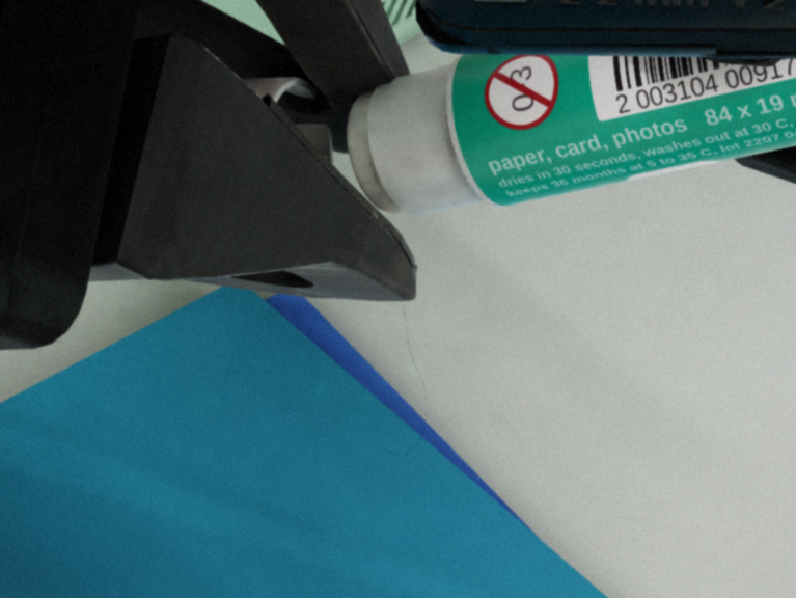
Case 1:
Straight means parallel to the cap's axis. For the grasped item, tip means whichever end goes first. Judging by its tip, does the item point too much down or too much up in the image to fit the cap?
down

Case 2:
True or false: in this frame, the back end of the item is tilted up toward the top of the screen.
True

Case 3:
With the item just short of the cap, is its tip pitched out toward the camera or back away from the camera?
Back away from the camera

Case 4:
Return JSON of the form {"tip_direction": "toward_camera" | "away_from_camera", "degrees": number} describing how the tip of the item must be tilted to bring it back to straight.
{"tip_direction": "toward_camera", "degrees": 6}

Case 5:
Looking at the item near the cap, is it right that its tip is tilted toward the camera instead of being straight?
No

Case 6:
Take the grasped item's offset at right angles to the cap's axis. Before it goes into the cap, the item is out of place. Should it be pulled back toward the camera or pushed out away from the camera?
Pulled back

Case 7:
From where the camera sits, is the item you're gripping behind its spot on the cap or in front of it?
Behind
